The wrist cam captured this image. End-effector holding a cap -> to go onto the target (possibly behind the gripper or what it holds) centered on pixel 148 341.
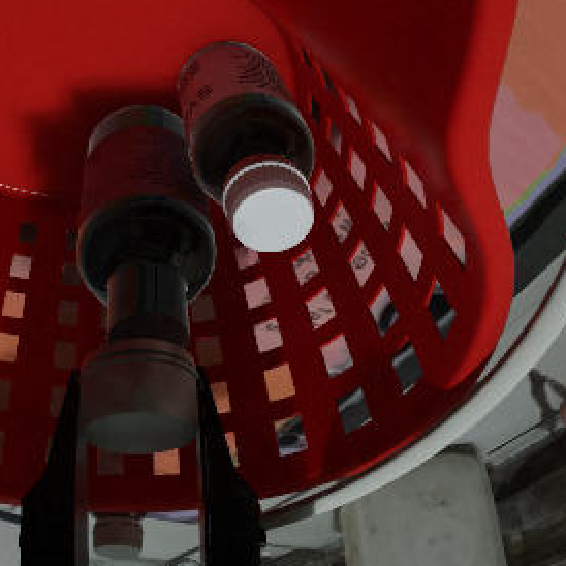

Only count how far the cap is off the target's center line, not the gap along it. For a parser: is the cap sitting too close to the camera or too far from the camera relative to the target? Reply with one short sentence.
It is too far from the camera.
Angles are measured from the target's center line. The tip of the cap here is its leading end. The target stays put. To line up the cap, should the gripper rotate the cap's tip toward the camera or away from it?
Rotate the tip 8° away from the camera.
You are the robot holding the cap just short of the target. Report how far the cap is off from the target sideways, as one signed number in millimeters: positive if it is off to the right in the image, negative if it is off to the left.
-2 mm
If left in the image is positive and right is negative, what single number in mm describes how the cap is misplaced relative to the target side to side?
+2 mm
